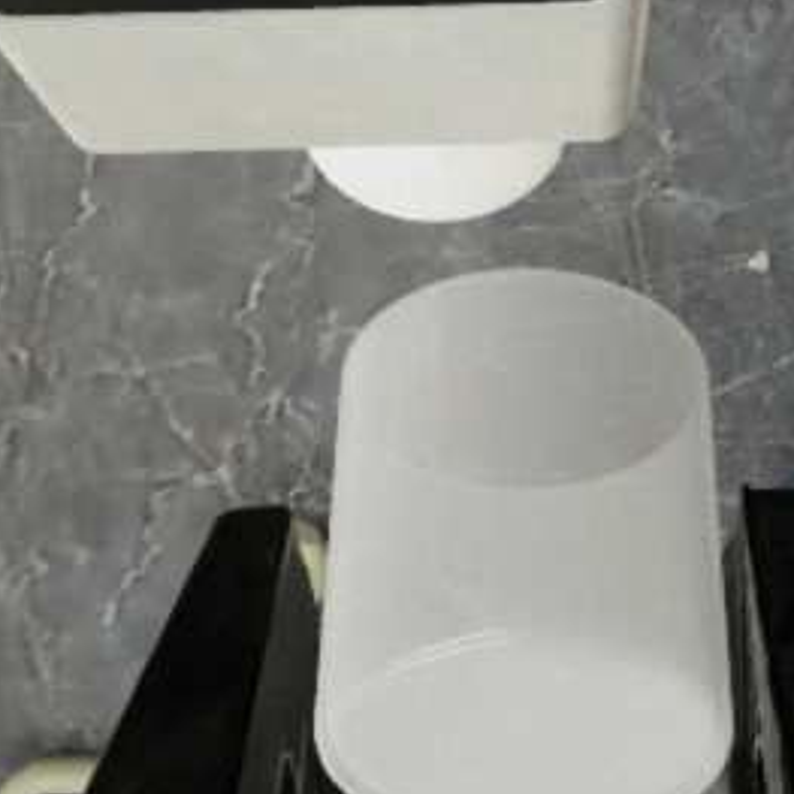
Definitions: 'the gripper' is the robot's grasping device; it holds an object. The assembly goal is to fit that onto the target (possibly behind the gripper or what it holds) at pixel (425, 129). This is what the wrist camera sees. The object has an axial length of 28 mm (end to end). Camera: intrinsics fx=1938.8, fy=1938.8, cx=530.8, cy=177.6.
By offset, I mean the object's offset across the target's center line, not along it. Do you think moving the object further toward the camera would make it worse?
Yes
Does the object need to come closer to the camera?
No.
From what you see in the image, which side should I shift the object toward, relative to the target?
The left
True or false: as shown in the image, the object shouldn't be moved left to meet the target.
False
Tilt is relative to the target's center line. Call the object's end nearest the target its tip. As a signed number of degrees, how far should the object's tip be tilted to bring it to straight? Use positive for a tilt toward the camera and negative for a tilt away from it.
-8°
